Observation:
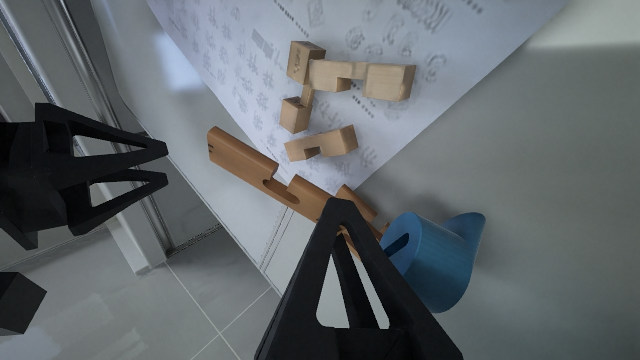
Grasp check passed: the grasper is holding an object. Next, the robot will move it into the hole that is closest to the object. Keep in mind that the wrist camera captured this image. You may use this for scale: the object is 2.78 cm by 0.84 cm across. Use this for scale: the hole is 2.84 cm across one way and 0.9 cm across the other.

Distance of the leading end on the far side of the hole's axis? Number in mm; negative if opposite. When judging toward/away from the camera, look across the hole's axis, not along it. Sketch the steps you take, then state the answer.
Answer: Leading end at (346, 224), hole at (394, 247)
Gap along the axis ≈ 31.9 mm
Pushed straight in, it lands at (394, 248)
Its miss has a component of 0.1 px nearer to the camera
Scale that way ≈ 0.77 px/mm
Offset = 0.1 / 0.77 = 0.1 mm
So: -0.1
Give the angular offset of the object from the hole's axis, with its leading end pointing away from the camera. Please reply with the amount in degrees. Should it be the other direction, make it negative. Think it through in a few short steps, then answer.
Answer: If it were straight, the object would be seen about 77° from end-on
It's seen about 78° from end-on
Its back end leans 78 - 77 = 1° further from the camera, so its leading end points nearer to the camera
So: -1
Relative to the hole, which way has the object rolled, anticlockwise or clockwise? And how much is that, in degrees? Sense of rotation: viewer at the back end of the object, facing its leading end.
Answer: 8 degrees clockwise
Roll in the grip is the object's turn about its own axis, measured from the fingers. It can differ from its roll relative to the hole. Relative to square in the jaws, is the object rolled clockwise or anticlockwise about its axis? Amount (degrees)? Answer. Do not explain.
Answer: 2 degrees clockwise
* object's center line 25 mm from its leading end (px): (310, 202)
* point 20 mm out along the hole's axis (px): (364, 232)
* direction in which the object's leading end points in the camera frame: [0.86, 0.51, 0.01]
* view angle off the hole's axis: 65 degrees
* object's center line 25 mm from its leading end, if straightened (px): (309, 204)
